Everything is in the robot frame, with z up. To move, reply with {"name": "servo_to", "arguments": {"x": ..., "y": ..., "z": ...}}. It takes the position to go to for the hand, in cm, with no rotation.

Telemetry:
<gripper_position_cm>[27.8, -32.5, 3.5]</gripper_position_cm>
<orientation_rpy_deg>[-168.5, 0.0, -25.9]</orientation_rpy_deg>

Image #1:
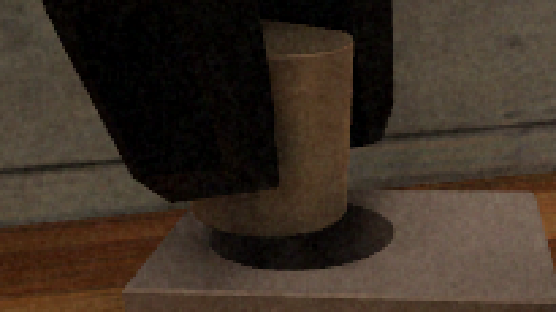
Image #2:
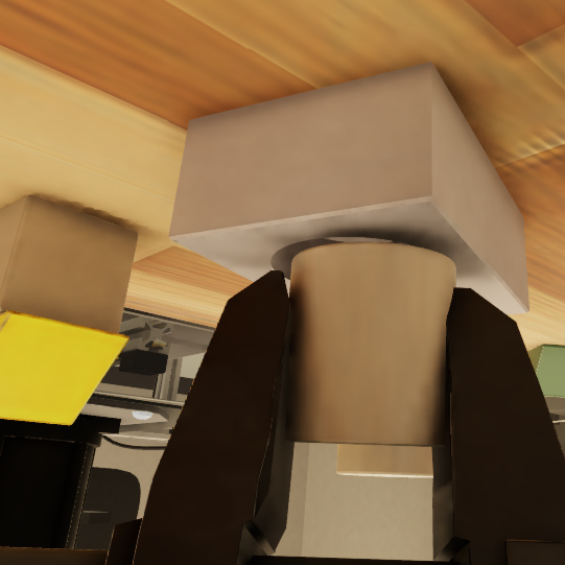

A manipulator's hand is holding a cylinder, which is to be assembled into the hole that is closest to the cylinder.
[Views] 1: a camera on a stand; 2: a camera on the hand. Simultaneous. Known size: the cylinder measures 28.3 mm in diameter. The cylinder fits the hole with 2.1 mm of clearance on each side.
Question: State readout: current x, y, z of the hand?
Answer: [27.8, -32.5, 3.5]
